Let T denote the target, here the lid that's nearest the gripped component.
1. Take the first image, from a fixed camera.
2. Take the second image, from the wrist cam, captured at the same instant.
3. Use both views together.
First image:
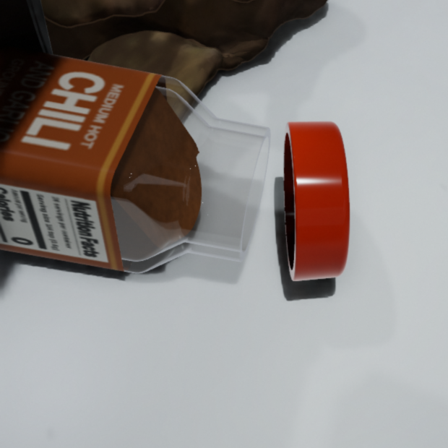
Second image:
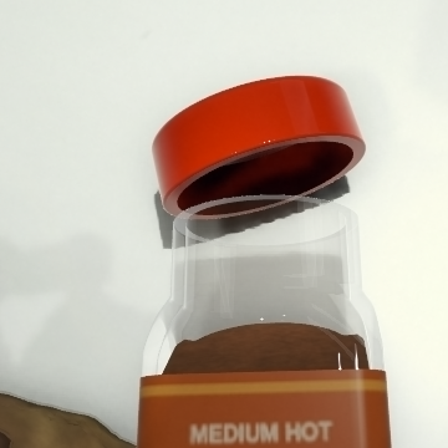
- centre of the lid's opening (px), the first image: (289, 200)
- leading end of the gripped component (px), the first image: (256, 194)
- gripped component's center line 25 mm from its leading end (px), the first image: (167, 177)
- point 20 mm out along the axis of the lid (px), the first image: (215, 204)
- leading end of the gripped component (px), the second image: (266, 222)
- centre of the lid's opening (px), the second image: (266, 179)
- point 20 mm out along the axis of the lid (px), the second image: (293, 272)
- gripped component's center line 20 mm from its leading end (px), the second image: (267, 324)
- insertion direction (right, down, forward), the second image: [-0.27, -0.87, 0.42]
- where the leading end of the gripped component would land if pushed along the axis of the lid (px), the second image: (254, 182)
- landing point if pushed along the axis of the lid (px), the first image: (289, 192)

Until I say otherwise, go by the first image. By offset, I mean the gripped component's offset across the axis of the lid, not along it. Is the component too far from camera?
Yes

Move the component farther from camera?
No

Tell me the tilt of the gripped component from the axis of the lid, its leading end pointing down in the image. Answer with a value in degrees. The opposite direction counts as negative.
13

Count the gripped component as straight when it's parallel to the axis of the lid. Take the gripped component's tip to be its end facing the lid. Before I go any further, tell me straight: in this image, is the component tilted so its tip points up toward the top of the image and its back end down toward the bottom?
No

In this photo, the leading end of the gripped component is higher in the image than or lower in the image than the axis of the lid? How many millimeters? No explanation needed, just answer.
2 mm higher

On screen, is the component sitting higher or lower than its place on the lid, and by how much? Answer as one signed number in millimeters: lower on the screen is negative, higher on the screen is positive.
+2 mm

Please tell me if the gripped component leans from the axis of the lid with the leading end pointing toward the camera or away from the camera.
toward

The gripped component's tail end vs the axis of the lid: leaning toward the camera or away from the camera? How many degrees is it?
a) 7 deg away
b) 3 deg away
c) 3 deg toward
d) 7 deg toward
a
